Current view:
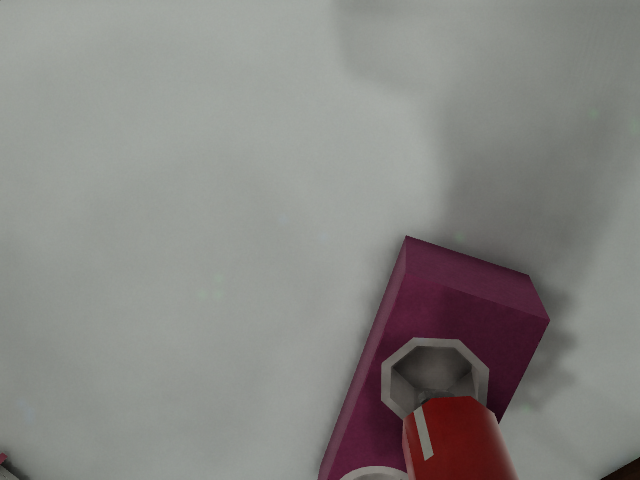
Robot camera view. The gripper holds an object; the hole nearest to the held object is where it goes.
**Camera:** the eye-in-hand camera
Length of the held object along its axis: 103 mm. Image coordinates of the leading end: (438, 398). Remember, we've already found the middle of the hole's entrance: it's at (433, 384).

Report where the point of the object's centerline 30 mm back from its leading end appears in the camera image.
(456, 461)
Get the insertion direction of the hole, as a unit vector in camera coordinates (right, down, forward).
[0.14, -0.33, 0.93]
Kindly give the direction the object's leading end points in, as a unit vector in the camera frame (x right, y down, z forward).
[-0.05, -0.53, 0.85]
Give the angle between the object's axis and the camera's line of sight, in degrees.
48 degrees
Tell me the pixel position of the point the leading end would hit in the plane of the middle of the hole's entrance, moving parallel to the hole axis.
(438, 395)
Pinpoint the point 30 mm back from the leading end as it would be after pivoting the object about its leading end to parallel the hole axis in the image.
(442, 447)
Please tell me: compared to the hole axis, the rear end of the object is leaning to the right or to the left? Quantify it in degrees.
right, 9 degrees
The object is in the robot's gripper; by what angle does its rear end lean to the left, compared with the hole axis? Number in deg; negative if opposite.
-9
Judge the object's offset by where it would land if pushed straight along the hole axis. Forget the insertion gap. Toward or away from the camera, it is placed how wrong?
Too far away from the camera
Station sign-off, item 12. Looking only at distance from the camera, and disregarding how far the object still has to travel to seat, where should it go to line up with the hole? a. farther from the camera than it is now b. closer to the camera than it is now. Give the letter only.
b
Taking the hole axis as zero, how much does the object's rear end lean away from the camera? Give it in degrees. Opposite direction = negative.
14
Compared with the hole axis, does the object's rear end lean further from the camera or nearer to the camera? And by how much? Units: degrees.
further, 14 degrees
